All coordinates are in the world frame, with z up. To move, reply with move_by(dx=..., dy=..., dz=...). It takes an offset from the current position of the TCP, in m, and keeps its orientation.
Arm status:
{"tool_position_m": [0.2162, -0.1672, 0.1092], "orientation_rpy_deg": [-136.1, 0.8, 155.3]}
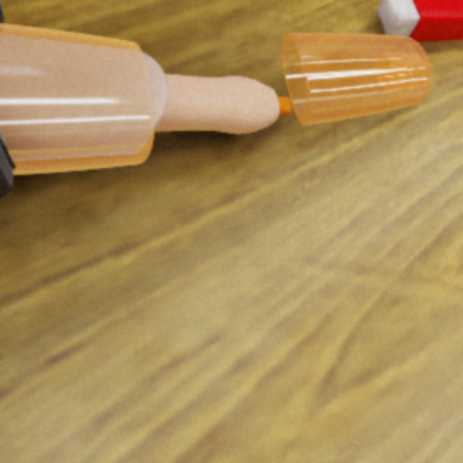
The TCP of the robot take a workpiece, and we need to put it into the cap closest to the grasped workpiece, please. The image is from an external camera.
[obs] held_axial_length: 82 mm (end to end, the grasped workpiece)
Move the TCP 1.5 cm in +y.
move_by(dx=0.0000, dy=0.0150, dz=0.0000)
